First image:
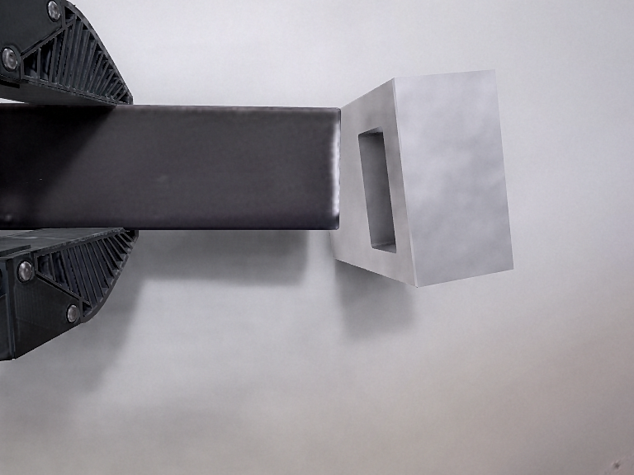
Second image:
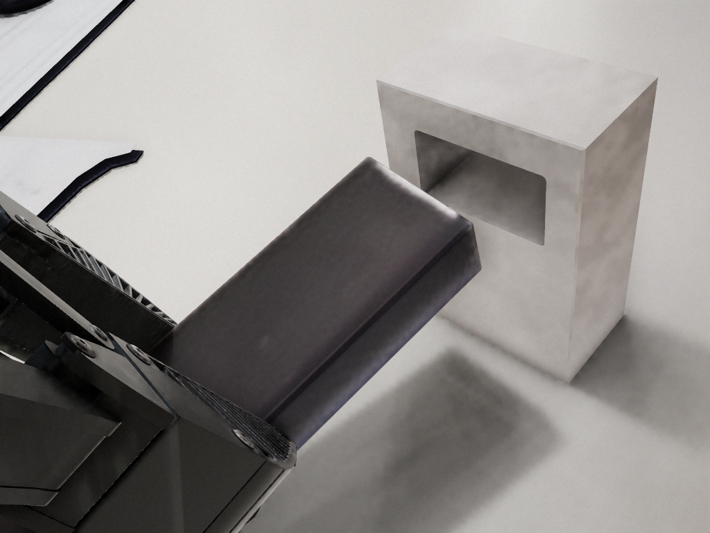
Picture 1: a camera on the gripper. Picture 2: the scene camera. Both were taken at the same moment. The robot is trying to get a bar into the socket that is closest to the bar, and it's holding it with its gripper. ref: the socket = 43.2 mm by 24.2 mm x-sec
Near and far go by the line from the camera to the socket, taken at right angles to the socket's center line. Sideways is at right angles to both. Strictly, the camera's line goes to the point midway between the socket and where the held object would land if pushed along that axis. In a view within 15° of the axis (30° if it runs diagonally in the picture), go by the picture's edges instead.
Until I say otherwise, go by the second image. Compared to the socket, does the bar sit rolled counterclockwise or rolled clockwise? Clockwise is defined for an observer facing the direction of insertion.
Clockwise
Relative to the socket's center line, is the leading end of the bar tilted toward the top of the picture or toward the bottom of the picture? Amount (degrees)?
Up, 1°
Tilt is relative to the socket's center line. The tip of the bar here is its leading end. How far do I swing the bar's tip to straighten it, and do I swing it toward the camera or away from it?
14°, away from the camera
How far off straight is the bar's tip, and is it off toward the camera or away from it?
14°, toward the camera
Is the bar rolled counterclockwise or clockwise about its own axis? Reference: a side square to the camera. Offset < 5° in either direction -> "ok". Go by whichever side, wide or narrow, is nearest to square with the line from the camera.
Counterclockwise
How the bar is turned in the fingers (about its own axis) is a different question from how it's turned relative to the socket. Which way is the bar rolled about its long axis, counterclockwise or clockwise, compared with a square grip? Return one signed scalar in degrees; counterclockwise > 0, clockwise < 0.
-1
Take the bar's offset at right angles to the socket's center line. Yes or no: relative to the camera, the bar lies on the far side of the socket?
Yes
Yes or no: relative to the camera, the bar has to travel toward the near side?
Yes
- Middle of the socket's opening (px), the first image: (376, 191)
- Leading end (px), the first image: (337, 169)
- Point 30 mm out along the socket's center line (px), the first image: (294, 202)
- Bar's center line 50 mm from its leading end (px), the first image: (195, 168)
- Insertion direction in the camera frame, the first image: [0.96, -0.15, 0.25]
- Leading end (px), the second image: (425, 210)
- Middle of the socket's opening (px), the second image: (477, 187)
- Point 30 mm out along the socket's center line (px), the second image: (410, 249)
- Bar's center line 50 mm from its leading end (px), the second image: (296, 330)
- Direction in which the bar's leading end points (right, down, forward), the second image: [0.71, -0.66, 0.23]
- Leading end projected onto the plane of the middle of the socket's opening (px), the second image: (451, 187)
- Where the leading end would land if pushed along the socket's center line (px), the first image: (369, 165)
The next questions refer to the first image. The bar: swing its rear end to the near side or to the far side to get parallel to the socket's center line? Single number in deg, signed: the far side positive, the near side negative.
-11
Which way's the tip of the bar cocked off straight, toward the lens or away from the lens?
Toward
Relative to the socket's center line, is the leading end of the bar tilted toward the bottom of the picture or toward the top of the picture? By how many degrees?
Down, 8°
